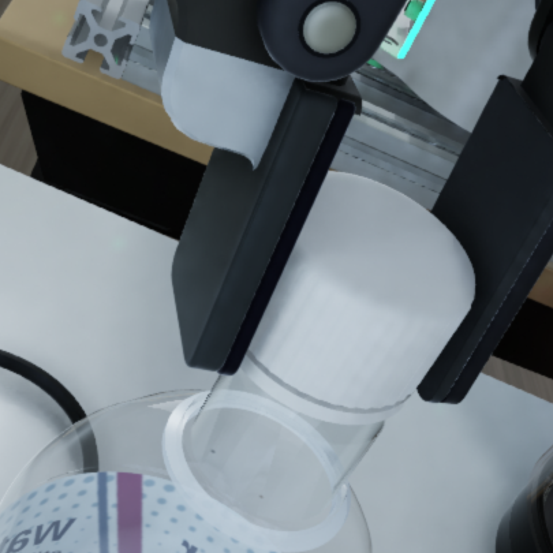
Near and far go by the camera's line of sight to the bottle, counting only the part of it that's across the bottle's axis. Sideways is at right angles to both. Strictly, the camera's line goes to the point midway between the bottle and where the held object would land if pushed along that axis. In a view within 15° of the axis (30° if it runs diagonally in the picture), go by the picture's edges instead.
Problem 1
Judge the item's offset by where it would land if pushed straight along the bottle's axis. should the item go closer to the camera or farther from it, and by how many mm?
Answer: closer to the camera, 1.4 mm

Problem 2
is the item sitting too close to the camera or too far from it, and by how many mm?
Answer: too far from the camera, 1.4 mm

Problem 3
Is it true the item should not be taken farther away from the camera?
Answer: Yes

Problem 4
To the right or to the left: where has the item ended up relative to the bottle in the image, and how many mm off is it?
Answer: To the left, 2.0 mm

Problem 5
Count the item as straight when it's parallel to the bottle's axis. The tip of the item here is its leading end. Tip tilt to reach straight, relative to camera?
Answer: 5° toward the camera.
